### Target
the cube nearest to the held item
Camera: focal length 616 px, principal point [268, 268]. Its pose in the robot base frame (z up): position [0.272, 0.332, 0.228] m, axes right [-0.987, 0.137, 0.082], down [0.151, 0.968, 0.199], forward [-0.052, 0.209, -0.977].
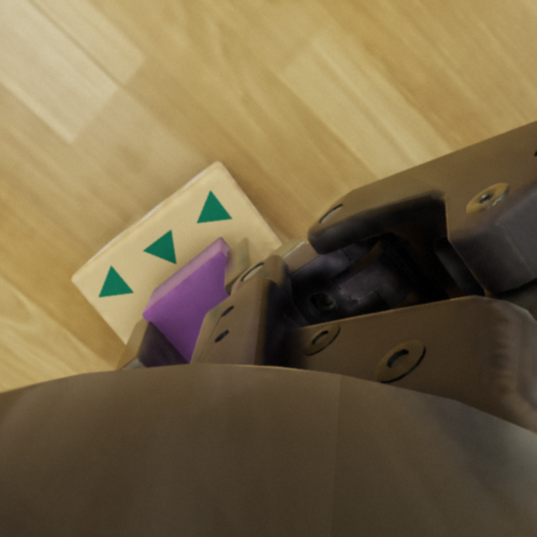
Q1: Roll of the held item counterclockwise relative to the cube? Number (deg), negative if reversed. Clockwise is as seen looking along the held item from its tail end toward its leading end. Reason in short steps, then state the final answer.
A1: Across its leading end, its midline runs from [181, 323] to [249, 270]
Matched to the cube, that would run from [180, 322] to [250, 271]
So it's rolled about 2° counterclockwise
Answer: 2

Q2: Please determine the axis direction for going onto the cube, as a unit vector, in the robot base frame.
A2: [0.00, 0.00, -1.00]

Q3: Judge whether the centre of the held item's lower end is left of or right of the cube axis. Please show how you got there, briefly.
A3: Leading end at [215, 297], cube at [201, 296]
Gap along the axis ≈ 1.1 mm
Pushed straight on, it lands at [215, 296]
Its miss has a component of 13.4 px right
Scale that way ≈ 3.48 px/mm
Offset = 13.4 / 3.48 = 3.9 mm
Answer: right

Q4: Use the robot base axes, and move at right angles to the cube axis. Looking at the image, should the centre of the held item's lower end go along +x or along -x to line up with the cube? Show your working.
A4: Move right ≈ -3.9 mm, along [-0.99, 0.14, 0.00]
Move down in the image ≈ -0.1 mm, along [0.14, 0.99, 0.00]
x: -3.9 × -0.99 + -0.1 × 0.14 = 3.8 mm
Answer: +x

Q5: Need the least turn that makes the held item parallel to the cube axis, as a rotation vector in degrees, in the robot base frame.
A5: [0, -1, 0]

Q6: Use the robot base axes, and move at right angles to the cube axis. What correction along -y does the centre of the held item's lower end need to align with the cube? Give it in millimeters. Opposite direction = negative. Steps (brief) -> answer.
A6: Move right ≈ -3.9 mm, along [-0.99, 0.14, 0.00]
Move down in the image ≈ -0.1 mm, along [0.14, 0.99, 0.00]
y: -3.9 × 0.14 + -0.1 × 0.99 = -0.6 mm
Answer: 0.6

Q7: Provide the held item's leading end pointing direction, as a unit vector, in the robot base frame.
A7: [-0.01, 0.00, -1.00]

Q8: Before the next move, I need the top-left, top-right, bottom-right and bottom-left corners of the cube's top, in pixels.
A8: [68, 279], [219, 164], [329, 311], [185, 417]

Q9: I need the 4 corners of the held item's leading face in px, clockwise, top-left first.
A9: [152, 290], [220, 235], [277, 303], [210, 356]

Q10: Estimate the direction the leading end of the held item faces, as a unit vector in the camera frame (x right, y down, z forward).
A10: [-0.07, -0.20, 0.98]

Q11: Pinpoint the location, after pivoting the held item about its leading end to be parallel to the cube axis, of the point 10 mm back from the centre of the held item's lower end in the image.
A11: [215, 306]
